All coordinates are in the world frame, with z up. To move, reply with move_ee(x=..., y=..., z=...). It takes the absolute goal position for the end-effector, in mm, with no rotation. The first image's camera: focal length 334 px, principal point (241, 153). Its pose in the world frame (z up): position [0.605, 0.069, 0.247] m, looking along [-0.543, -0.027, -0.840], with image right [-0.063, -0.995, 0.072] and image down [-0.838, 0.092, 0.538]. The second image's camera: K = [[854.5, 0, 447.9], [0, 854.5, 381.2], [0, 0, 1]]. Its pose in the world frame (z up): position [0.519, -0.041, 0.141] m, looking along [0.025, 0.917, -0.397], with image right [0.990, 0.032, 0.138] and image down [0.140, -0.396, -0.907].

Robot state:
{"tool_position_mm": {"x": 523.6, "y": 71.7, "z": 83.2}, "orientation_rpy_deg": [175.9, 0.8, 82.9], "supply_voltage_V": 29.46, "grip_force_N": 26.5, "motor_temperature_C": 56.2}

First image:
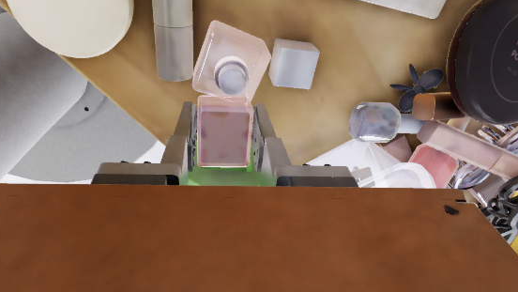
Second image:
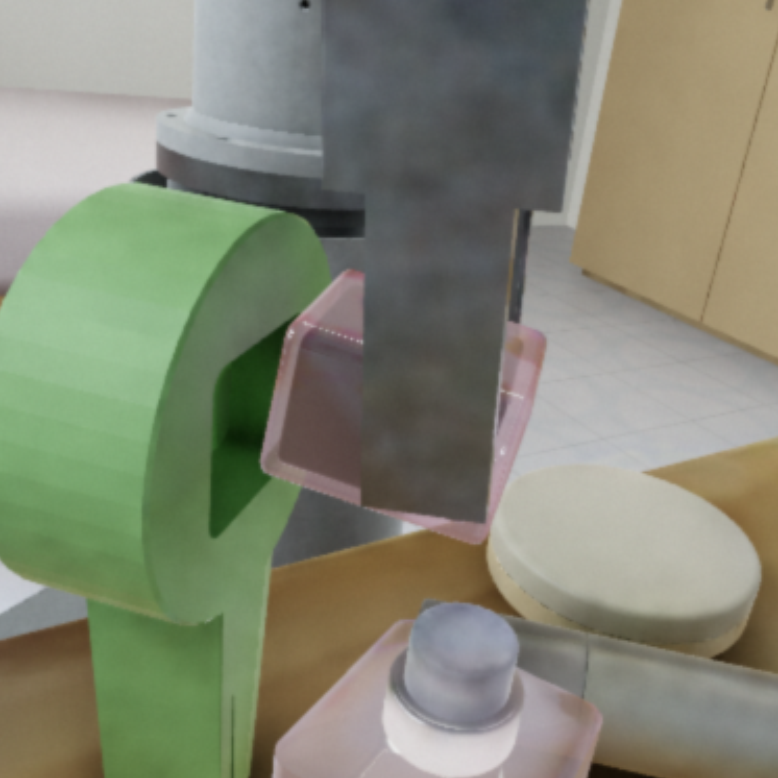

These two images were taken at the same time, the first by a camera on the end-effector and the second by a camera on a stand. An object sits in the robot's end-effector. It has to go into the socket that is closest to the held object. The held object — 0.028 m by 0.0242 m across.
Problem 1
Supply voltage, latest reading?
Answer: 29.46 V
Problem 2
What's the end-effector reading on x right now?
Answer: 523.6 mm
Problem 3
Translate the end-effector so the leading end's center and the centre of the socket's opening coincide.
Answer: move_ee(x=518.0, y=69.9, z=74.0)
